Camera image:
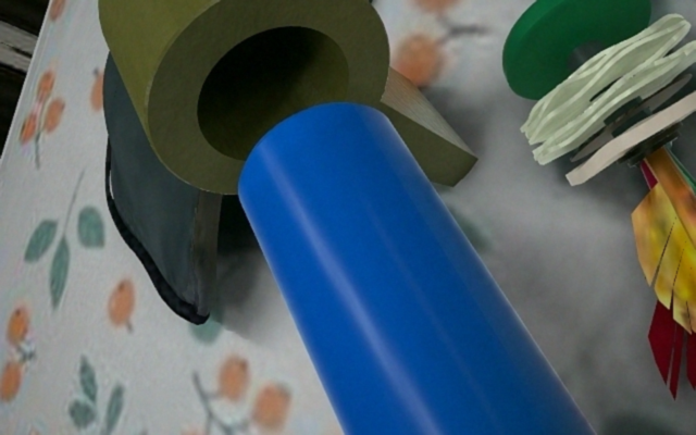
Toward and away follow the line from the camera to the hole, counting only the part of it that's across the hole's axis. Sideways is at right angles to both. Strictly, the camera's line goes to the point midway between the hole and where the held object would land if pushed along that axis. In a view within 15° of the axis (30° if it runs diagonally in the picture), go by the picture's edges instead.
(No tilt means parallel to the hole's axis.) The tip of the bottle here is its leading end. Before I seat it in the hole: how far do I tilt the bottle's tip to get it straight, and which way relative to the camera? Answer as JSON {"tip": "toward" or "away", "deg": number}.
{"tip": "away", "deg": 5}
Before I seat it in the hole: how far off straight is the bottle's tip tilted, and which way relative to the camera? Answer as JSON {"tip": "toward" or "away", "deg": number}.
{"tip": "toward", "deg": 5}
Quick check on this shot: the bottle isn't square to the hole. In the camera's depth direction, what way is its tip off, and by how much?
Toward the camera, 5°
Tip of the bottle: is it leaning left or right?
Right.
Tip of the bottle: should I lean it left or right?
Left.
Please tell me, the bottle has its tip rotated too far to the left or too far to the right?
Too far to the right.
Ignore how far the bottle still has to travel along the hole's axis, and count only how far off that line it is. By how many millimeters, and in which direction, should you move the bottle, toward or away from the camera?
2.4 mm toward the camera
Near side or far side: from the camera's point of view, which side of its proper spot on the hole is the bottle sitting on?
Far side
